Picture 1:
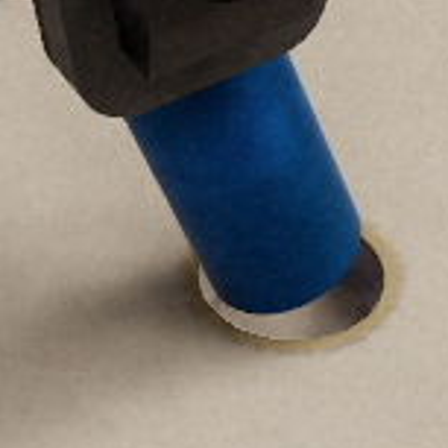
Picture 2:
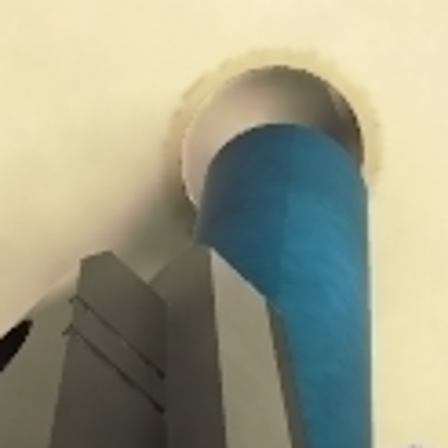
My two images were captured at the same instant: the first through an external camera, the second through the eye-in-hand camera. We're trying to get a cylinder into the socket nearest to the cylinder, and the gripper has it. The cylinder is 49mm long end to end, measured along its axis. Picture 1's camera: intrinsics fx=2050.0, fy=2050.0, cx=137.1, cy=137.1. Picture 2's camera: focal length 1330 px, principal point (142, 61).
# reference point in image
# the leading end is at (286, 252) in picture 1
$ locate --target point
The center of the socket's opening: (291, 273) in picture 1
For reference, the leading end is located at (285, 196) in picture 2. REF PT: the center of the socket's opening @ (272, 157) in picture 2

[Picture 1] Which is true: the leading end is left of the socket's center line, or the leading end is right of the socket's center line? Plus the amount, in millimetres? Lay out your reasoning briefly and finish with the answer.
Leading end at (286, 252), socket at (291, 273)
Gap along the axis ≈ 4.9 mm
Pushed straight in, it lands at (285, 289)
Its miss has a component of 5.3 px left
Scale that way ≈ 10.36 px/mm
Offset = 5.3 / 10.36 = 0.5 mm
=> 0.5 mm left

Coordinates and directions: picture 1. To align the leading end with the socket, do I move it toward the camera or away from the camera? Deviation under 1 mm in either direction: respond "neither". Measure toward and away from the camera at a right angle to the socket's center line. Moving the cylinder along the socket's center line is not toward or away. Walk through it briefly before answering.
Picture 1: leading end at (286, 252), socket at (291, 273)
Picture 2: leading end at (285, 196), socket at (272, 157)
Let g be the gap along the axis, d the offset away from picture 1's camera, and s the offset to the right in picture 1
s ≈ -0.5 mm
In picture 1 it looks 2.0 mm out along the axis: 0.73 g + 0.69 d = 2.0
In picture 2 it looks 3.6 mm out along the axis: 0.38 g - 0.86 d + 0.35 s = 3.6
Solving: g = 4.9 mm, d = -2.2 mm
=> away

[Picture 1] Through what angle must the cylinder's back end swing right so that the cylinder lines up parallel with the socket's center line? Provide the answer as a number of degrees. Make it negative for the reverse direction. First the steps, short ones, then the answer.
Leading end at (286, 252)
20 mm back along its center line: (217, 109)
If it were straight, that would be at (291, 86)
The difference has a component of 72.9 px left
At about 11.31 px/mm, that's 72.9 / 11.31 = 6.4 mm
Its back end leans asin(6.4 / 20) = 19° that way, so its leading end points right
=> 19

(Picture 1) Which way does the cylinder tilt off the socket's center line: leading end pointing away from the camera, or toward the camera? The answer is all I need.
away
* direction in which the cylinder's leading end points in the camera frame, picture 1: [0.35, 0.67, 0.66]
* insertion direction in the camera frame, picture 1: [0.02, 0.77, 0.64]
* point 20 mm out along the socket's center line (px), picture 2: (329, 229)
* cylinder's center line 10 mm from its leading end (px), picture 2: (279, 253)
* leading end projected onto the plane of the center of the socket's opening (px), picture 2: (273, 180)

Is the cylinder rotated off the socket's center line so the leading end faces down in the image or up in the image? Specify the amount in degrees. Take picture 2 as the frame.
11 degrees up

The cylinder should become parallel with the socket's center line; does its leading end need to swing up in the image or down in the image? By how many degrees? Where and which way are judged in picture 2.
11 degrees down
